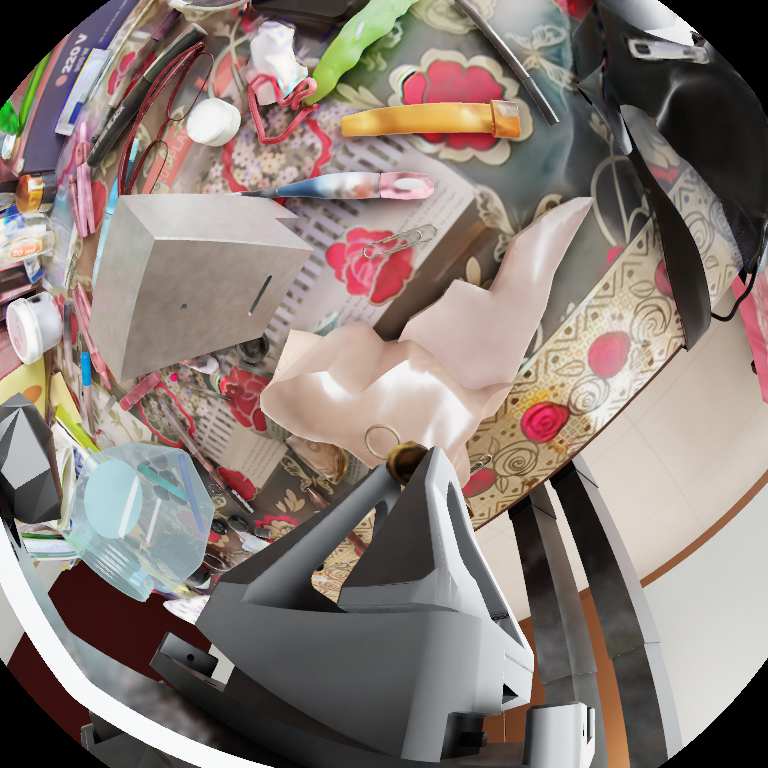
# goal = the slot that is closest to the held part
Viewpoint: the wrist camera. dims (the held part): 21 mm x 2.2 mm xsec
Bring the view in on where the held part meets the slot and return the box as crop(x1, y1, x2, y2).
crop(190, 200, 640, 650)
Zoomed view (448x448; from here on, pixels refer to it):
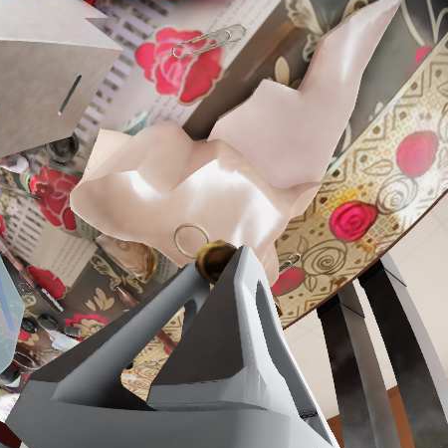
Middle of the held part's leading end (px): (177, 228)
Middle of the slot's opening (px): (69, 95)
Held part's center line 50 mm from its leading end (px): (272, 307)
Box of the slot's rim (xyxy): [57, 75, 81, 115]
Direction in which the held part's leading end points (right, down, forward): [-0.76, -0.65, 0.09]
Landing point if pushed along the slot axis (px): (54, 111)
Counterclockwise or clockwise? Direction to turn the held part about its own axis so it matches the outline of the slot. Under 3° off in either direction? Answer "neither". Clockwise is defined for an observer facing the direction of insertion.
neither
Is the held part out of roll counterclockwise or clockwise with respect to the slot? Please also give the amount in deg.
0°
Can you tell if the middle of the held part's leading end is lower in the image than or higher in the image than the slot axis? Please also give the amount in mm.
Lower, 9.2 mm
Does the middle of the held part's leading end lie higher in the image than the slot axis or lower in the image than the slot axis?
Lower
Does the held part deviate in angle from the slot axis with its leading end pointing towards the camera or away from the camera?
Away
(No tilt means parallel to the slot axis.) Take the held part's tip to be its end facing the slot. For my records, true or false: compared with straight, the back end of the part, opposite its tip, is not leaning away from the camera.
True
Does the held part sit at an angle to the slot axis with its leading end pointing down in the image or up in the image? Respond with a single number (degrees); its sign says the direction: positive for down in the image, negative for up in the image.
1
